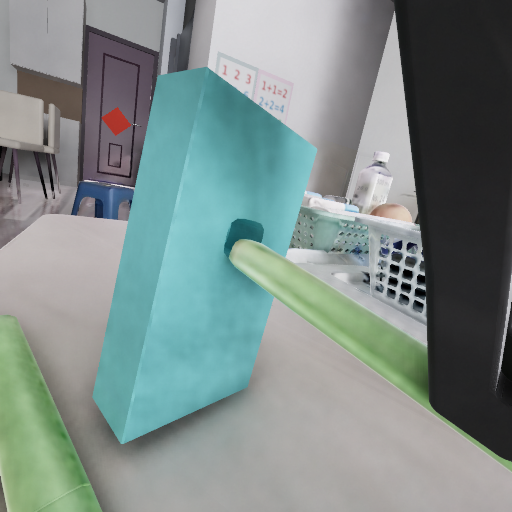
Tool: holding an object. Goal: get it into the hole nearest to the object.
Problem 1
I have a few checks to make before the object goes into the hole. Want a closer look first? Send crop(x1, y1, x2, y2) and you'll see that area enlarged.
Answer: crop(170, 140, 460, 430)
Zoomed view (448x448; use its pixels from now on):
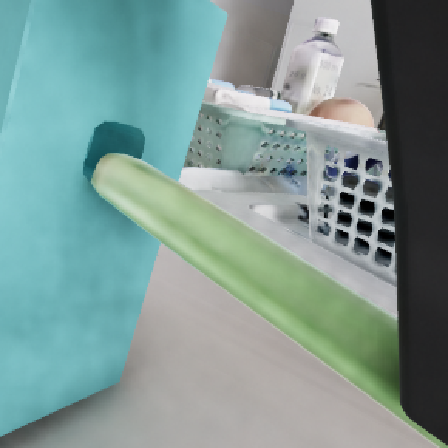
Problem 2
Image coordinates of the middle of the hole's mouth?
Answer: x=116, y=154
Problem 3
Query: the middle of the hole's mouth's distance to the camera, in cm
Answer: 10.3 cm
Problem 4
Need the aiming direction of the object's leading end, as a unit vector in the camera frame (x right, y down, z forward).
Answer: [-0.72, -0.48, 0.50]
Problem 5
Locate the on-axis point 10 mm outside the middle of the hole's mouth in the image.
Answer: x=147, y=166
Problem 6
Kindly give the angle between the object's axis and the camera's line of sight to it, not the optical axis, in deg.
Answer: 57°
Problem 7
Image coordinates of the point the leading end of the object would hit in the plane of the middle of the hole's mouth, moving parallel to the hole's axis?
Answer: x=99, y=164
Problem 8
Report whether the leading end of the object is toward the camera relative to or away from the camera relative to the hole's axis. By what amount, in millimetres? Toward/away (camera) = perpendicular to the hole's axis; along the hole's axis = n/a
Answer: Toward, 4.2 mm
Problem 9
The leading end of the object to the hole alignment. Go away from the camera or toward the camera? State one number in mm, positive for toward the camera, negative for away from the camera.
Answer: -4.2
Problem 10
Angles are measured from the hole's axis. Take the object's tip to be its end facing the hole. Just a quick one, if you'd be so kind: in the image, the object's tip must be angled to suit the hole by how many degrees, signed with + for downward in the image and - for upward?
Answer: +10°
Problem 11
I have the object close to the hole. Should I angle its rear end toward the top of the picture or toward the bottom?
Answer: Top
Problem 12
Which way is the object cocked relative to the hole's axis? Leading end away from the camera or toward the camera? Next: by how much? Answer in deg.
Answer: Toward, 7°
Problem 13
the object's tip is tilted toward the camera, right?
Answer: yes
